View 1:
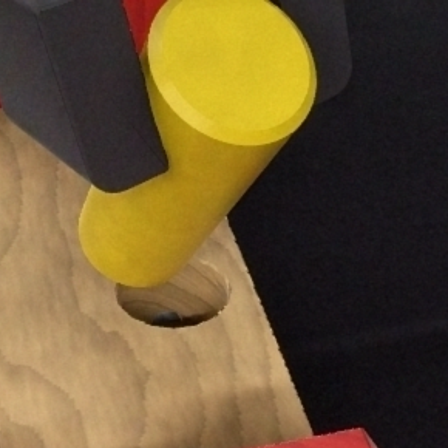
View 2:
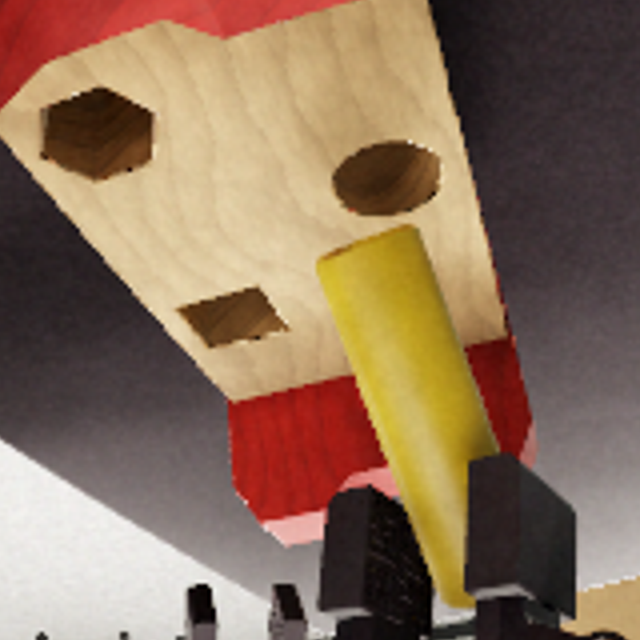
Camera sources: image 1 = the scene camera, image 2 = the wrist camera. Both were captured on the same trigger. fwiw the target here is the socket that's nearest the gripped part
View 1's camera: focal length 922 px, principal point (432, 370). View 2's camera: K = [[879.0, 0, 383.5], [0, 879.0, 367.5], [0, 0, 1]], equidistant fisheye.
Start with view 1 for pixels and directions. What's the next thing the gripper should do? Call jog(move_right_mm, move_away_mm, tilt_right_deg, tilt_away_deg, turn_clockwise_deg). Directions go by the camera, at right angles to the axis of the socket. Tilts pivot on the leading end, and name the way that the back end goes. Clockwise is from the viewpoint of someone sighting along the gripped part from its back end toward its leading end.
jog(4.8, -0.1, -11, 35, 0)
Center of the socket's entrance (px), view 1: (173, 289)
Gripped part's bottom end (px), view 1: (136, 235)
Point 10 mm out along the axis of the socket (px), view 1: (171, 236)
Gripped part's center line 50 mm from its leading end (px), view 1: (227, 78)
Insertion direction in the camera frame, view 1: [-0.17, 0.70, 0.70]
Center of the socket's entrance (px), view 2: (387, 180)
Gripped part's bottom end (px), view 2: (363, 240)
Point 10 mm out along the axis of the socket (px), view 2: (397, 234)
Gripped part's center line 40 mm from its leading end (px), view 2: (460, 502)
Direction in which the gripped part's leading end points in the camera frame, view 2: [-0.35, -0.93, -0.10]
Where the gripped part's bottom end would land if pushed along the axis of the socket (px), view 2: (355, 185)
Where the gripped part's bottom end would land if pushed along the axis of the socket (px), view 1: (140, 290)
